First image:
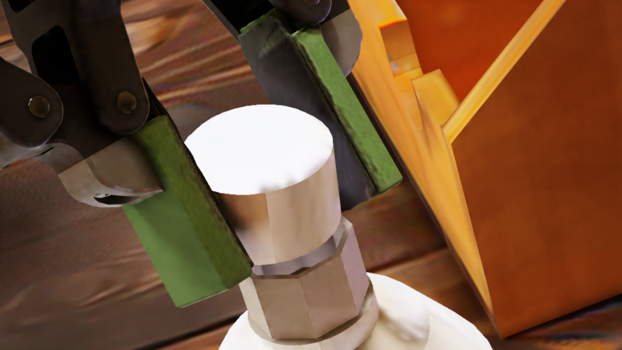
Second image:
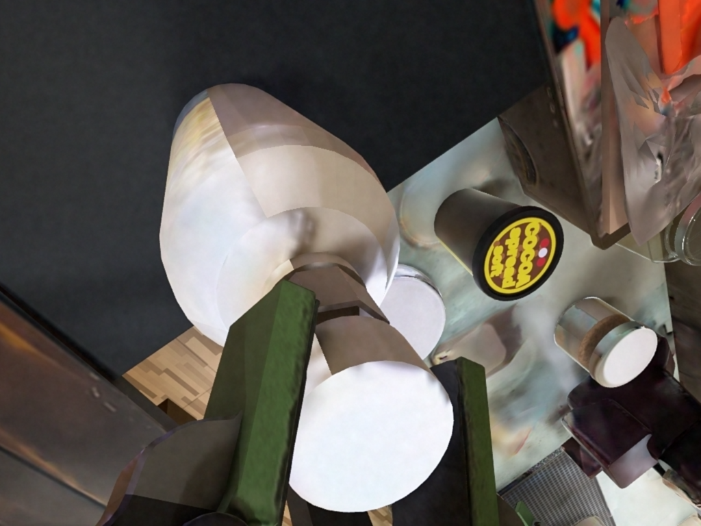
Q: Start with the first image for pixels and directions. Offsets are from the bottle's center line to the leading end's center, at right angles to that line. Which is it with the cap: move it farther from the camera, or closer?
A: Move it closer to the camera, 2 mm.
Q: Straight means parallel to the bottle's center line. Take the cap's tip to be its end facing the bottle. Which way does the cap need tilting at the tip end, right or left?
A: Right
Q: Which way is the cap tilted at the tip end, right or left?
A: Left
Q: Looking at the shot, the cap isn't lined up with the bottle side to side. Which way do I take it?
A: Right
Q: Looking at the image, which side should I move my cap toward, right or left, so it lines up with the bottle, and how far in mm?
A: Right, 4 mm
